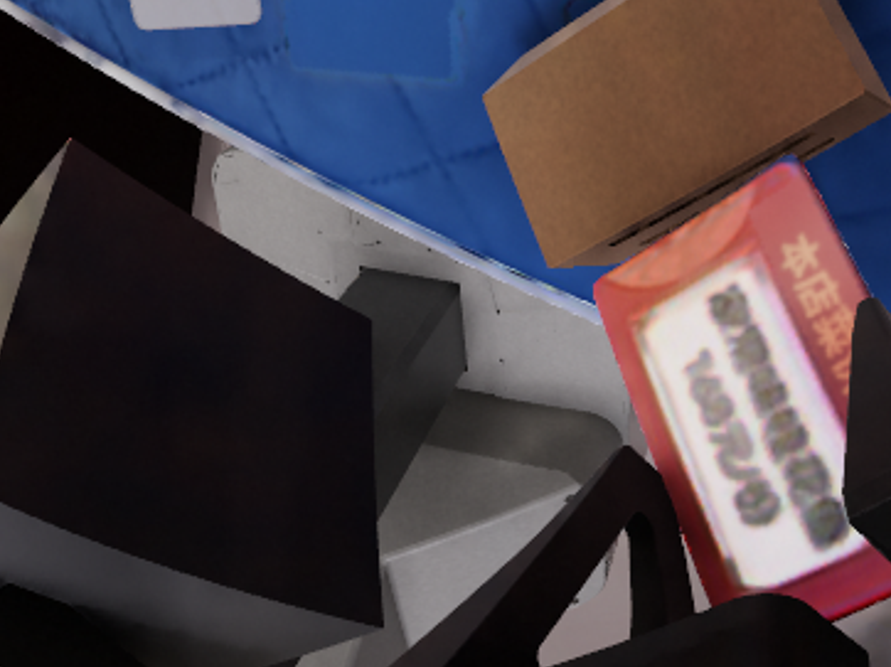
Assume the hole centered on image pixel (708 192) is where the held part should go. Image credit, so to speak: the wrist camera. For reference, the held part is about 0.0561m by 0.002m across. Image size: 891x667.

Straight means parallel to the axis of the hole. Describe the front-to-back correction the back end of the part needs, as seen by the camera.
Leaning away from the camera

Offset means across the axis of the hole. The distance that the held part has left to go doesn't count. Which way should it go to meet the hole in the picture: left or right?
Right

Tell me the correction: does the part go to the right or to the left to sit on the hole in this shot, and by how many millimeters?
To the right, 7 millimeters

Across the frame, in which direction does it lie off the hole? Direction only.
left

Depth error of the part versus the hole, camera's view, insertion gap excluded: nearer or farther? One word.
nearer
